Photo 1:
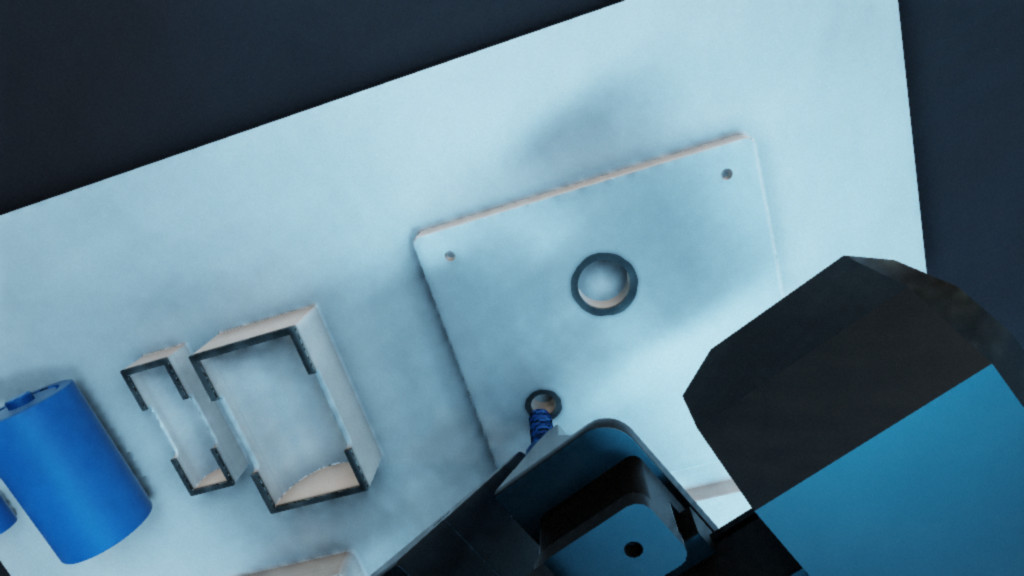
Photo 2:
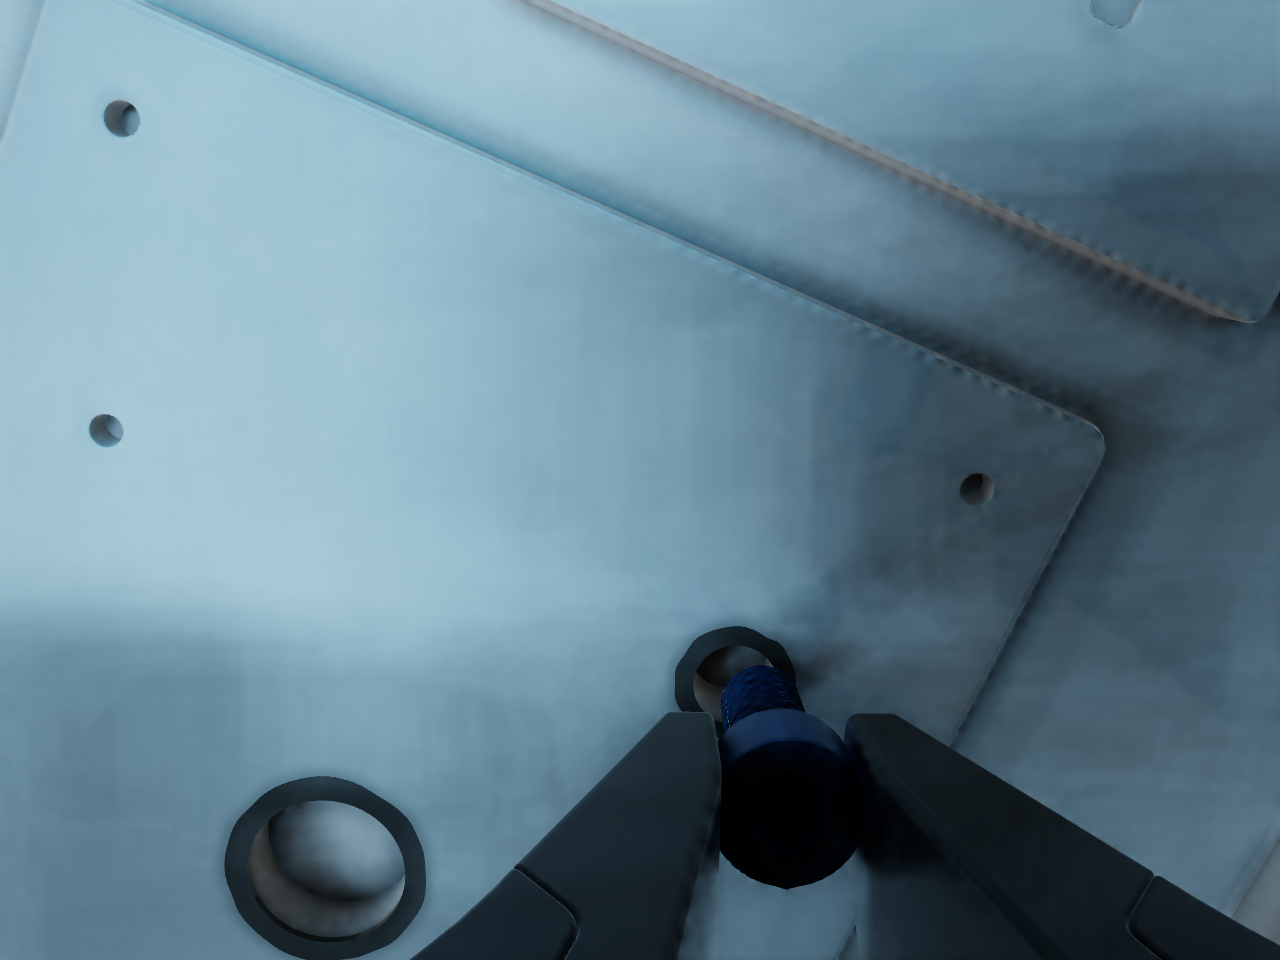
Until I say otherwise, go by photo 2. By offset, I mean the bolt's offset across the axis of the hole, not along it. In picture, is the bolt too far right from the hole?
Yes
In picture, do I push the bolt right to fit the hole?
No
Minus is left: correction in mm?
-2.1 mm
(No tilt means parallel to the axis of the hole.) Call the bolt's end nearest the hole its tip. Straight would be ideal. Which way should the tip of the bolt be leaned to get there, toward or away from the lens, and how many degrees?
Toward the lens, 5°
